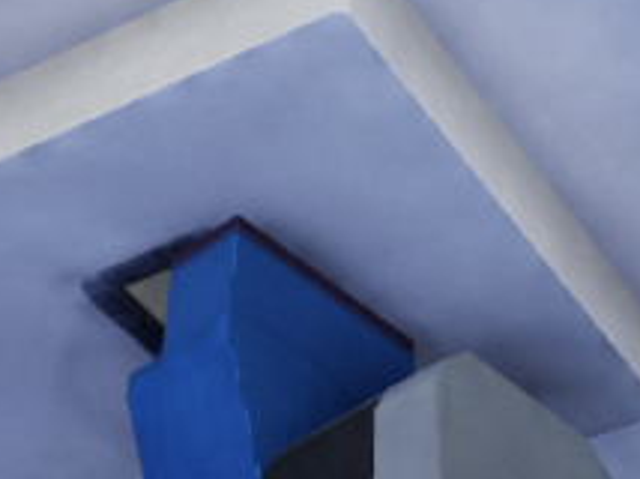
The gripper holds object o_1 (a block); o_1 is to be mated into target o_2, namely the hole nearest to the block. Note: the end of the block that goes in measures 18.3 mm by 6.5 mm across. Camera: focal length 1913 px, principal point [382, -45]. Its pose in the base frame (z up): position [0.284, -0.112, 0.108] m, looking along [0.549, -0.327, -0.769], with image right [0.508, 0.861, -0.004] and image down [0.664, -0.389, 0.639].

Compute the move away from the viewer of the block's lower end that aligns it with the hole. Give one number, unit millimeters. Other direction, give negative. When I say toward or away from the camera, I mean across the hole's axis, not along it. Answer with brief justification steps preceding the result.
Leading end at [295, 300], hole at [233, 345]
Gap along the axis ≈ 4.0 mm
Pushed straight in, it lands at [297, 258]
Its miss has a component of 91.1 px toward the viewer
Scale that way ≈ 8.78 px/mm
Offset = 91.1 / 8.78 = 10.4 mm
So: 10.4
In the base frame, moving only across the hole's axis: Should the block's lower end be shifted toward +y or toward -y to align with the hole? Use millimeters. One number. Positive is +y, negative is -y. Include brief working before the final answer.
Move to the right ≈ -4.4 mm, along [0.58, 0.82, 0.00]
Move away from the viewer ≈ 10.4 mm, along [0.82, -0.58, 0.00]
y: -4.4 × 0.82 + 10.4 × -0.58 = -9.6 mm
So: -9.6
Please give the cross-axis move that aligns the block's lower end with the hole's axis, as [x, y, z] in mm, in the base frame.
[5.9, -9.6, 0.0]
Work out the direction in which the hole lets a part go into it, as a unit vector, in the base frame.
[0.00, 0.00, -1.00]
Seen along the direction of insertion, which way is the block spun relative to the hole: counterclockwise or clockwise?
It's spun counterclockwise.
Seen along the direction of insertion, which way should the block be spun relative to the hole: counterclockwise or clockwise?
It should be spun clockwise.
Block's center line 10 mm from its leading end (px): [291, 415]
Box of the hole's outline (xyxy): [117, 254, 343, 429]
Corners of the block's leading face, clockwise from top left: [171, 257], [237, 213], [415, 342], [349, 380]
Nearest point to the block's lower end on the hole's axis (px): [229, 388]
